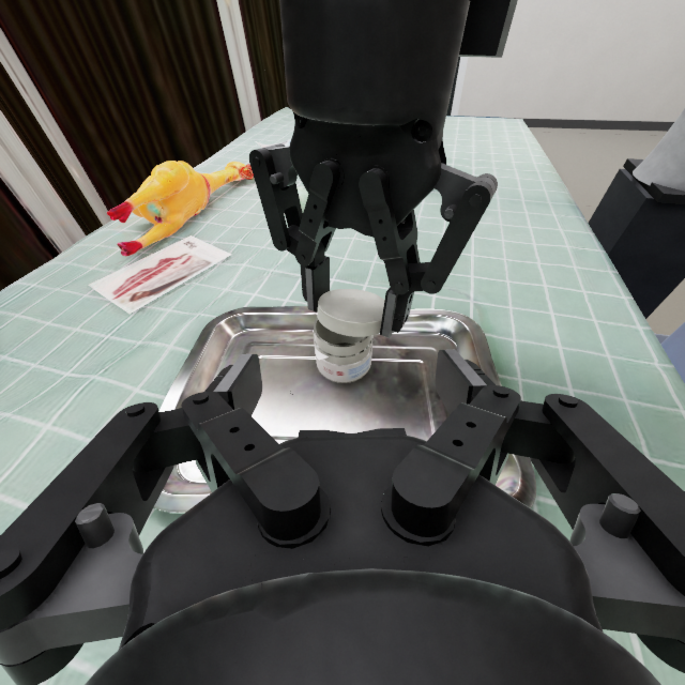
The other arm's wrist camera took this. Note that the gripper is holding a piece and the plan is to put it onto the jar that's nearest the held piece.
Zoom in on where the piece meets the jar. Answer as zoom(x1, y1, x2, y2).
zoom(260, 260, 410, 410)
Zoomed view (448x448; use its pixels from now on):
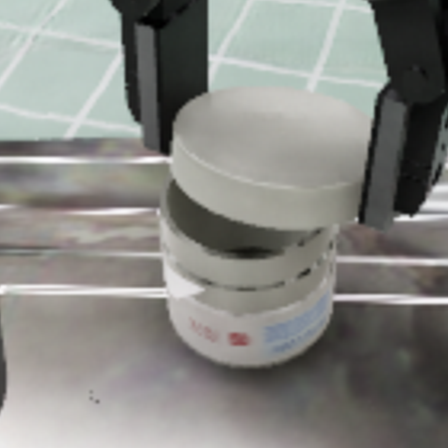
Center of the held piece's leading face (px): (277, 171)
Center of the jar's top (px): (247, 194)
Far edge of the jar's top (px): (247, 137)
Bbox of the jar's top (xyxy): [160, 137, 336, 260]
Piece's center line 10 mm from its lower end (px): (281, 136)
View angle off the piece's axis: 61°
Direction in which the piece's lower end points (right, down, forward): [-0.10, 0.82, 0.56]
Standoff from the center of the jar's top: 1.03 cm
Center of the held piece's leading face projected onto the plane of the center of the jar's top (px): (276, 200)

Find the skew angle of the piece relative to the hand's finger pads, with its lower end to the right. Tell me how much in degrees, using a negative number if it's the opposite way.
0

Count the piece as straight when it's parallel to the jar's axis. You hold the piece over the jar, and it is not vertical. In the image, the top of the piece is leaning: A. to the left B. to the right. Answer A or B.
B

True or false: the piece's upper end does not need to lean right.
true

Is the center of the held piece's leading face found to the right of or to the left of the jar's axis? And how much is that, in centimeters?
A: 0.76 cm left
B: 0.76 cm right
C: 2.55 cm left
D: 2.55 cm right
B

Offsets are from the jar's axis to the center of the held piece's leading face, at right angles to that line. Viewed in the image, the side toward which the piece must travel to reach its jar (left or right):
Left

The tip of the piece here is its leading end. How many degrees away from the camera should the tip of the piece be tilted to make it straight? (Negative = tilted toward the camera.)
13°

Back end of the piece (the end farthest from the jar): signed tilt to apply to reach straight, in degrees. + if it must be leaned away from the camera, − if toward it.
-13°

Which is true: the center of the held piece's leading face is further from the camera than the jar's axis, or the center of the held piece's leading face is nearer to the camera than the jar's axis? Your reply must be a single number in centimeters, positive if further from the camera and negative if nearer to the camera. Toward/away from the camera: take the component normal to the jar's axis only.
-0.24
